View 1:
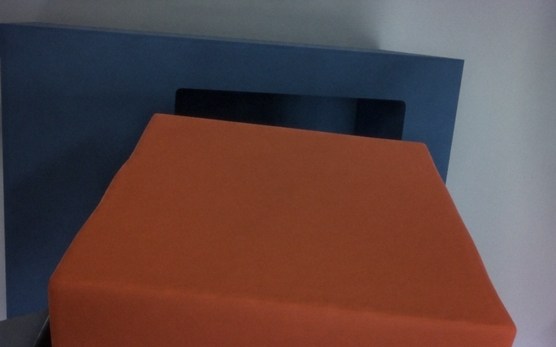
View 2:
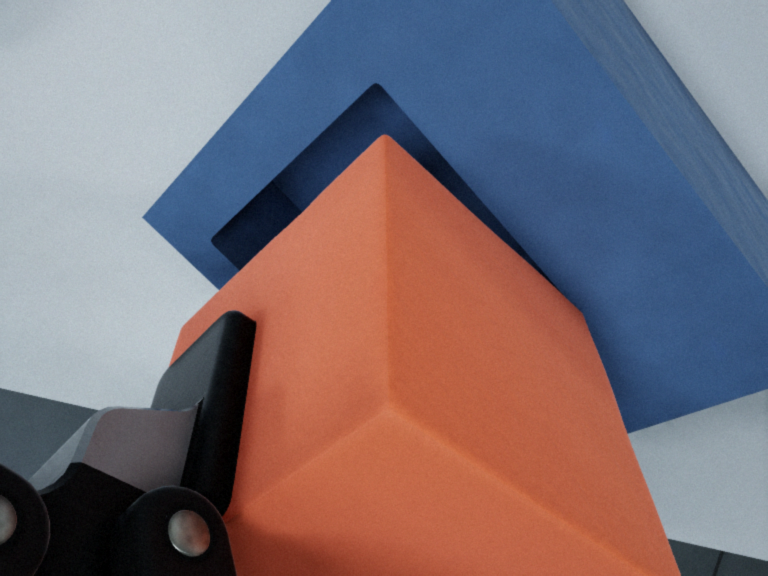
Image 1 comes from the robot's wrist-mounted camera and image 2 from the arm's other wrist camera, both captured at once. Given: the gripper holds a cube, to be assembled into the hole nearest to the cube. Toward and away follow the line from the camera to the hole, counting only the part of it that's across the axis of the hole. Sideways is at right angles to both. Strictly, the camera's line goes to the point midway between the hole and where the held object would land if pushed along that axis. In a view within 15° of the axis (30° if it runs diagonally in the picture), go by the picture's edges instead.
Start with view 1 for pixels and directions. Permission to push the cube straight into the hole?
Not yet. Swing the cube's back end 16 degrees right and 12 degrees up in the image, pivoting on its leading end. Move the cube 6.4 mm right and 2.7 mm up in the image. Then guide it straight in.
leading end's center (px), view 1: (275, 246)
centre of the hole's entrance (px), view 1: (286, 215)
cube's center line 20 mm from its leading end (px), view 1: (272, 298)
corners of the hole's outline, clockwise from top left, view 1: (175, 87), (406, 100), (377, 320), (165, 330)
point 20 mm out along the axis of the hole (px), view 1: (308, 241)
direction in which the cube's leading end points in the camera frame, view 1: [0.03, -0.45, 0.89]
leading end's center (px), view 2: (382, 319)
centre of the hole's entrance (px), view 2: (374, 269)
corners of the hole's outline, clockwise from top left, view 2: (208, 240), (376, 80), (570, 303), (373, 399)
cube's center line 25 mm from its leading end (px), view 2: (384, 409)
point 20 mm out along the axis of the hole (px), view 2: (342, 322)
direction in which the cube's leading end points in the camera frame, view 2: [-0.02, -0.62, 0.79]
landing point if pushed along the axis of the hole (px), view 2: (402, 282)
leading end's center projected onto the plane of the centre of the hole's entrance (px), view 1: (262, 226)
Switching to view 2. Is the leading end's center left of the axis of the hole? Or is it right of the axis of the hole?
right
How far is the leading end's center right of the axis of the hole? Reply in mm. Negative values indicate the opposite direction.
+6.9
